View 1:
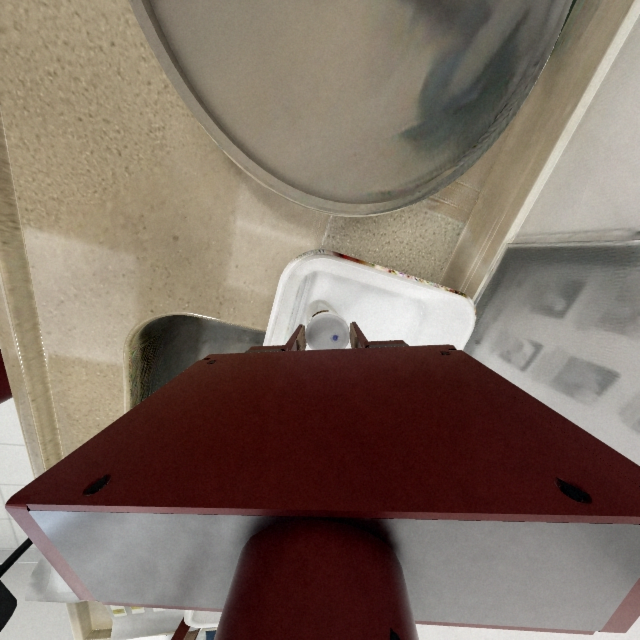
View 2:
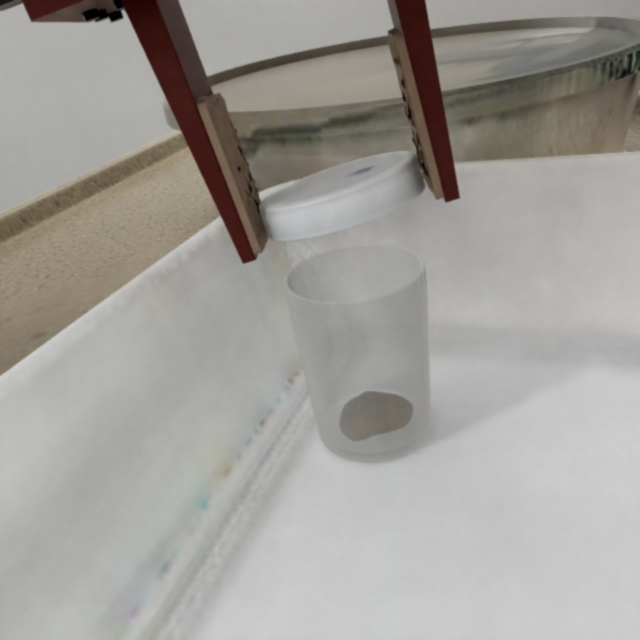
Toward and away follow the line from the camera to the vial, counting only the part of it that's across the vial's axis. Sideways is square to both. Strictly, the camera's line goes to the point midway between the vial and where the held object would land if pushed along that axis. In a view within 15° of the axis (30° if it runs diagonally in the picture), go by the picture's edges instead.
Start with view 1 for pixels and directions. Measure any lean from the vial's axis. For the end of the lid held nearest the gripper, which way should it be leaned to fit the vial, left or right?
right

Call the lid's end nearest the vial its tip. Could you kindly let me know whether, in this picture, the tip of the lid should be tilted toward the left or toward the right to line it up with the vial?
The tip should be tilted toward the left.

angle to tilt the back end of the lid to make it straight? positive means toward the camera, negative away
-9°
